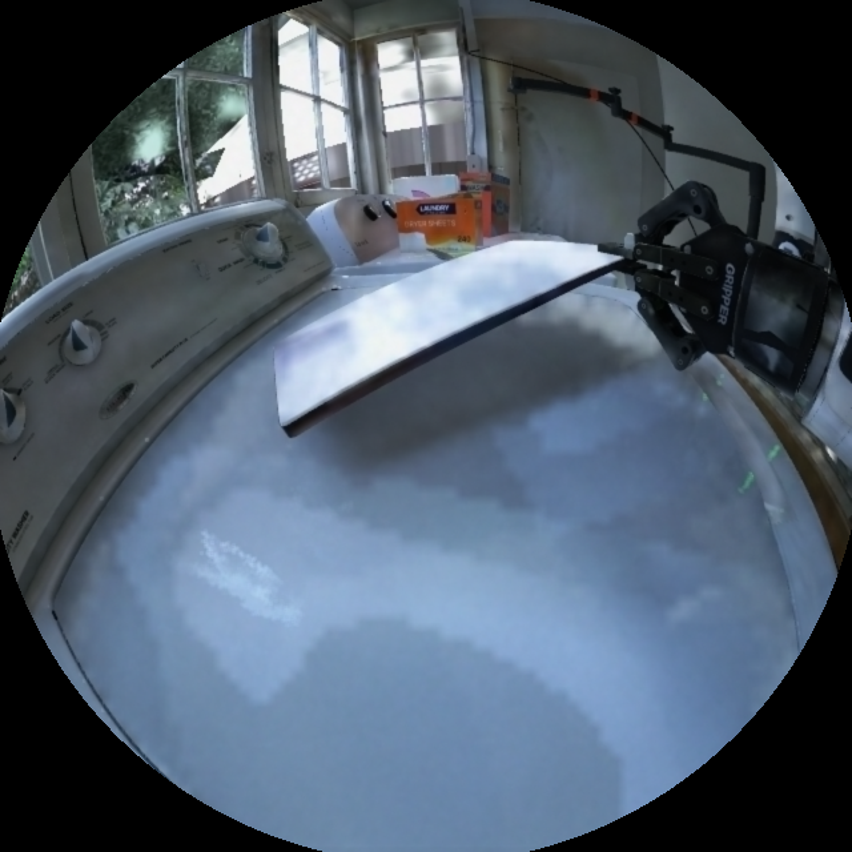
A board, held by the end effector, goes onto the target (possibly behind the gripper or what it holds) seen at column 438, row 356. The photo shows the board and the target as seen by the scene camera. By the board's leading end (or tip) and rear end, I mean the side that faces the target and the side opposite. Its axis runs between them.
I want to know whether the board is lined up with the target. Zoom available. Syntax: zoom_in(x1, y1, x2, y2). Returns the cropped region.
zoom_in(210, 50, 720, 560)
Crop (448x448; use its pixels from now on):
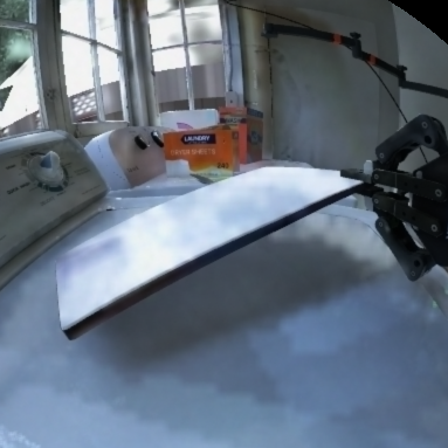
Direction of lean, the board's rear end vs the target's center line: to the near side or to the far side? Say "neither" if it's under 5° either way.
neither
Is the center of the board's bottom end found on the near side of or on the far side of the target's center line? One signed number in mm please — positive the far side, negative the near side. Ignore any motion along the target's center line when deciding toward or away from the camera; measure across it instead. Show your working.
Leading end at (215, 210), target at (200, 269)
Gap along the axis ≈ 37.6 mm
Pushed straight on, it lands at (217, 250)
Its miss has a component of 17.7 px to the far side
Scale that way ≈ 0.53 px/mm
Offset = 17.7 / 0.53 = 33.4 mm
Final answer: 33.4
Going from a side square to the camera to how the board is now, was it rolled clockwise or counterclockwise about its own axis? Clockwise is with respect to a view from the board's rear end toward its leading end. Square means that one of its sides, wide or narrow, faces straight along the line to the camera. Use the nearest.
Counterclockwise
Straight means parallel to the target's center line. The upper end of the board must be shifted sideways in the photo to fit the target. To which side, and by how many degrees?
Right, 13°
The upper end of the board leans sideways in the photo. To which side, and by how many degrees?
Left, 13°
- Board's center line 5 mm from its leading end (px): (214, 204)
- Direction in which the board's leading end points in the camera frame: [0.30, 0.73, 0.62]
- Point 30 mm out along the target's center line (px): (198, 233)
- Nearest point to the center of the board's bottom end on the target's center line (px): (197, 223)
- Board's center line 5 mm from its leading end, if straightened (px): (215, 204)
